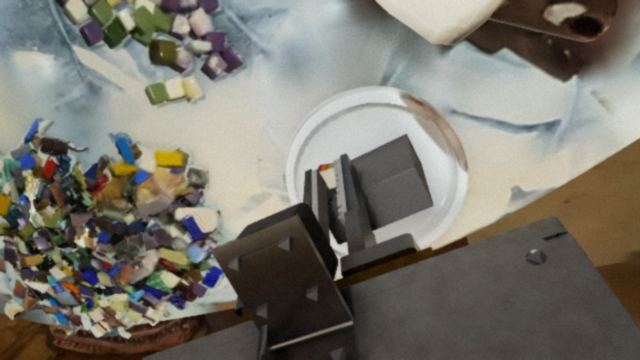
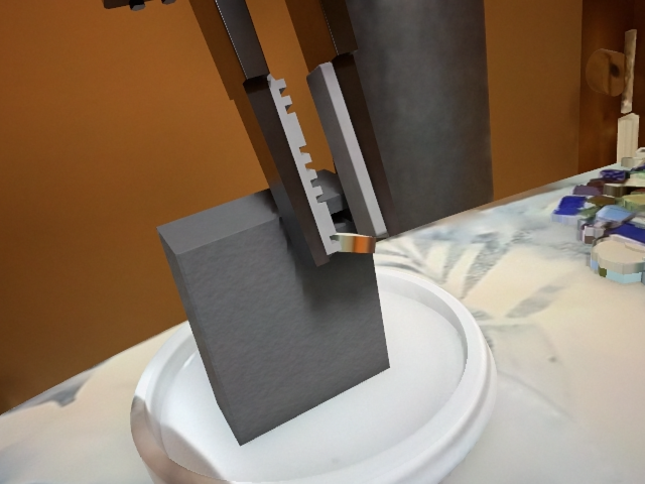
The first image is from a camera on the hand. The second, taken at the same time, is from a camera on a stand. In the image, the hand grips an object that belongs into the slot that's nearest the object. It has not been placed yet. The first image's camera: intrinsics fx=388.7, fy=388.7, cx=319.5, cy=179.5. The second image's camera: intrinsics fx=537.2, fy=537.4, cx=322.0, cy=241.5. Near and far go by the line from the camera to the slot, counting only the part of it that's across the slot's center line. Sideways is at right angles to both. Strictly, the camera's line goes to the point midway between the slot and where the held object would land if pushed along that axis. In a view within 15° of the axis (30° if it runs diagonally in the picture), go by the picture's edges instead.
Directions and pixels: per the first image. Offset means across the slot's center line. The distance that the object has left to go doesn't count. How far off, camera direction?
2.3 mm too far from the camera.

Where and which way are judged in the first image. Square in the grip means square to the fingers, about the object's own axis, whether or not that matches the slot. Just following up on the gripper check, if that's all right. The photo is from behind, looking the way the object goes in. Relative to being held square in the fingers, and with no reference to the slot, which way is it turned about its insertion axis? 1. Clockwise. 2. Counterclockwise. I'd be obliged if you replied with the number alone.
1

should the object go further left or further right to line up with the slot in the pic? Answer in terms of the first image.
further left

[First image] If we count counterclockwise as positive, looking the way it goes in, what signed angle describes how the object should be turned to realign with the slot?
23°

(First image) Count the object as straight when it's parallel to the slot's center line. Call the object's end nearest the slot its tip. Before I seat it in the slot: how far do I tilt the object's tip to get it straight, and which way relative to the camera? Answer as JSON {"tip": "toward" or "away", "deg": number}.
{"tip": "toward", "deg": 17}

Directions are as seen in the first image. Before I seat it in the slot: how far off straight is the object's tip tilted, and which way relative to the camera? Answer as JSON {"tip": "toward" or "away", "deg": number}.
{"tip": "away", "deg": 17}

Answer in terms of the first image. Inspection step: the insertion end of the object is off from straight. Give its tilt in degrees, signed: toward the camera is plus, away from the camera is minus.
-17°
